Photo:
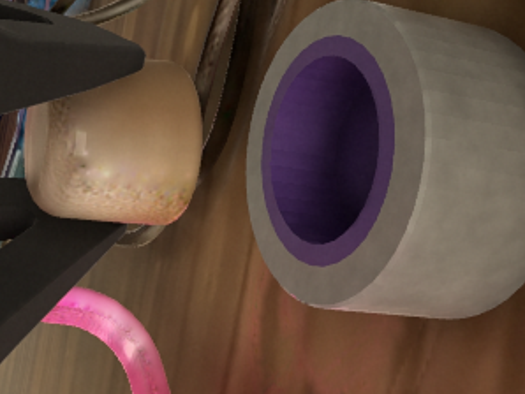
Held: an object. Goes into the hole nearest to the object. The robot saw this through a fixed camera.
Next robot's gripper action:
Swing the object's rear end 4° toward the top of the picture, pivoting on its leading end. Move the object 2.8 mm toward the top of the picture and 4.0 mm nearer to the camera. Then push it straight in.
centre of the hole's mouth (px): (318, 147)
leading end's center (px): (172, 142)
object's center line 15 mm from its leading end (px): (83, 136)
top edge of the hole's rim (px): (330, 54)
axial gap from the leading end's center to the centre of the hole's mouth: 24.4 mm
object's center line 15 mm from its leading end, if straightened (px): (84, 129)
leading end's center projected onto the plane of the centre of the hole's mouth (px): (303, 161)
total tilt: 4°
